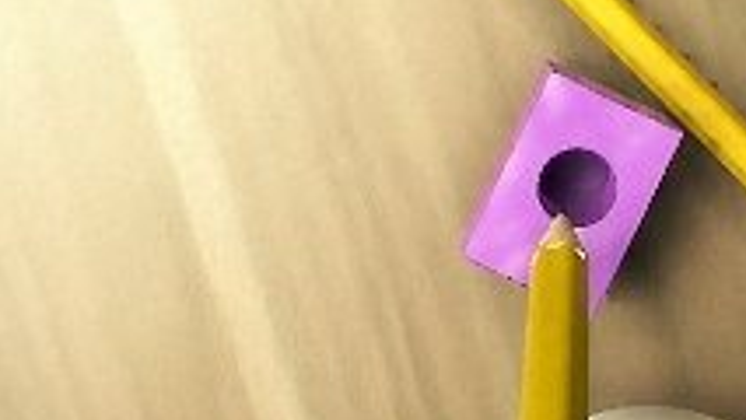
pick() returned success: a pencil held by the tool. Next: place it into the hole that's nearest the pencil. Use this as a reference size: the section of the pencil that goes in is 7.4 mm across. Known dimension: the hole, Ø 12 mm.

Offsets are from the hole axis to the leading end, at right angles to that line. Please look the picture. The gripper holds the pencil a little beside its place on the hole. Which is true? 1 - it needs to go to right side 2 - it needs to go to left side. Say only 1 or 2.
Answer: 1
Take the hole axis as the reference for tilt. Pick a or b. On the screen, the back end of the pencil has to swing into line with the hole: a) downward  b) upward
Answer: b
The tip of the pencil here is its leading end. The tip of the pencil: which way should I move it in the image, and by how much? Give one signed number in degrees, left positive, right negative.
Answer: 3°
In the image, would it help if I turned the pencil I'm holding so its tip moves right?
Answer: No
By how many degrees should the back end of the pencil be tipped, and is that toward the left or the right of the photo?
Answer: 3°, toward the right.
